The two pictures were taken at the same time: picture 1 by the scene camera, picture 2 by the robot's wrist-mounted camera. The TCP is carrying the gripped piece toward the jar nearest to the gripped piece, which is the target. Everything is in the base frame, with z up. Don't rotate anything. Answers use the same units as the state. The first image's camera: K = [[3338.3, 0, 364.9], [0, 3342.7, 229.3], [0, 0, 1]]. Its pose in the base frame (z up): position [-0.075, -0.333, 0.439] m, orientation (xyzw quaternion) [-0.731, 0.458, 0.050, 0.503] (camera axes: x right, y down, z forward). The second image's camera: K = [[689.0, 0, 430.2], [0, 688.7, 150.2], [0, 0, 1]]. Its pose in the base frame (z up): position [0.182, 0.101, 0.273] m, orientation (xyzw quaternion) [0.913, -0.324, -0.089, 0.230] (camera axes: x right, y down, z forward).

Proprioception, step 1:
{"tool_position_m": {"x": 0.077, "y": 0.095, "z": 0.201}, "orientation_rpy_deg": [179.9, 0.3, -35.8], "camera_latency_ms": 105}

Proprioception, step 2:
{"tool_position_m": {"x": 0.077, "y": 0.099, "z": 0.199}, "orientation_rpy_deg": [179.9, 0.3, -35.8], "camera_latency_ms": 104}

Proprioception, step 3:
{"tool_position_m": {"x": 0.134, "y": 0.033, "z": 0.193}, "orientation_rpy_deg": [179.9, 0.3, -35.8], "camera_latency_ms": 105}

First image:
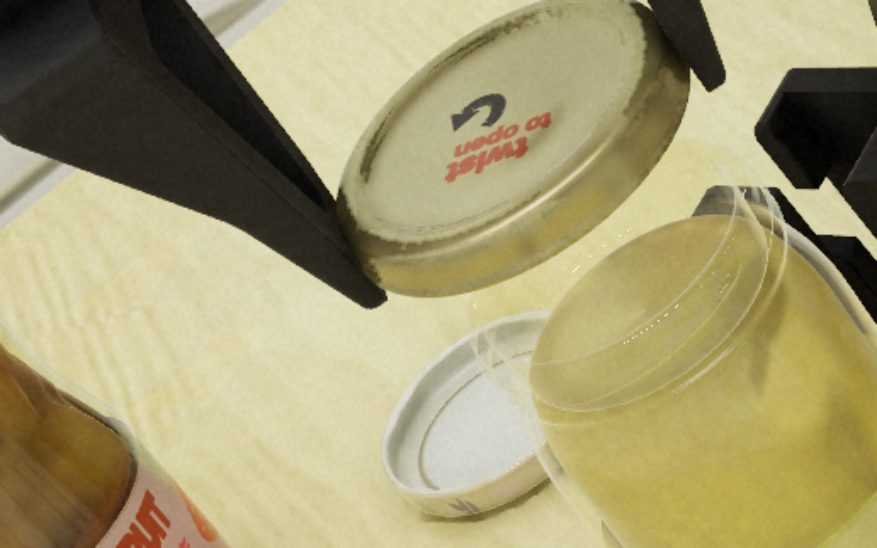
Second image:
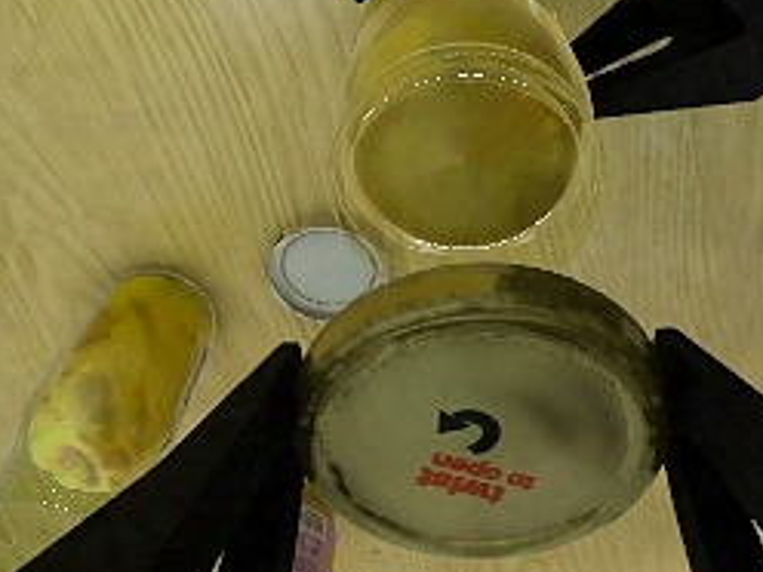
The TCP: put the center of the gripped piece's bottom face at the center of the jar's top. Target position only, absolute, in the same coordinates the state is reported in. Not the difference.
{"x": 0.144, "y": 0.047, "z": 0.161}

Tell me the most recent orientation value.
[179.9, 0.3, -35.8]
